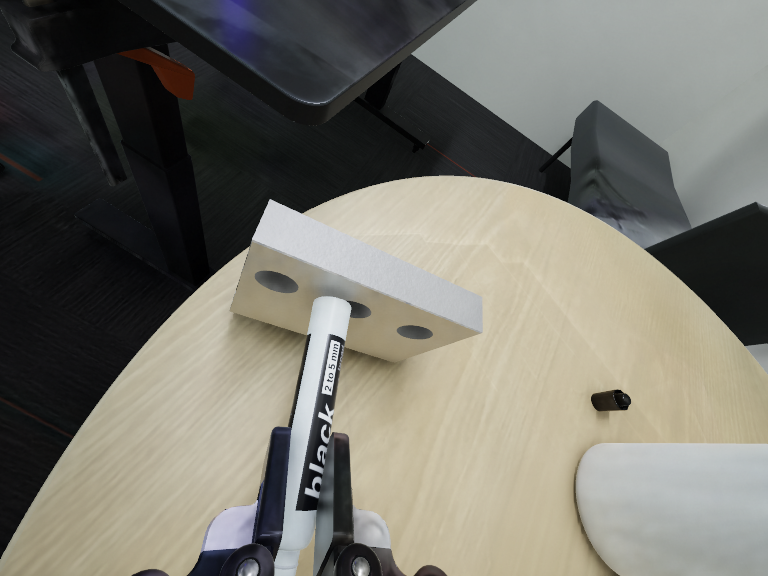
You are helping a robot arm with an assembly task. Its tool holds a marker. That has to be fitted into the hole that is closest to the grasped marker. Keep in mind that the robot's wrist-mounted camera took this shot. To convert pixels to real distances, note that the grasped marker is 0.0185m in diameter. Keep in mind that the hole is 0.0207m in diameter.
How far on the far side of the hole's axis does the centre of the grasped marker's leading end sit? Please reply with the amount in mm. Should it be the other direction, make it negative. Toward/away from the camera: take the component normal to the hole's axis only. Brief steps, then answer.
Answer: Leading end at x=332, y=304, hole at x=351, y=309
Gap along the axis ≈ 3.7 mm
Pushed straight in, it lands at x=334, y=297
Its miss has a component of 7.8 px nearer to the camera
Scale that way ≈ 0.82 px/mm
Offset = 7.8 / 0.82 = 9.5 mm
So: -9.5

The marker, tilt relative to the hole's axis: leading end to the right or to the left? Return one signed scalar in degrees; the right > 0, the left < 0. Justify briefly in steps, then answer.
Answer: Leading end at x=332, y=304
50 mm back along its center line: x=312, y=414
If it were straight, that would be at x=305, y=412
The difference has a component of 7.0 px to the right
At about 2.46 px/mm, that's 7.0 / 2.46 = 2.8 mm
Its back end leans asin(2.8 / 50) = 3° that way, so its leading end points to the left
So: -3
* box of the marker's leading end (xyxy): [313, 295, 351, 312]
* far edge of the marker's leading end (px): x=331, y=311
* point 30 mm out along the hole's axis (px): x=339, y=366
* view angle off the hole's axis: 66 deg
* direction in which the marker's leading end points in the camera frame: [0.09, -0.88, 0.47]
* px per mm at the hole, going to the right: 1.9
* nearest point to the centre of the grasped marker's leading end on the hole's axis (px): x=350, y=316
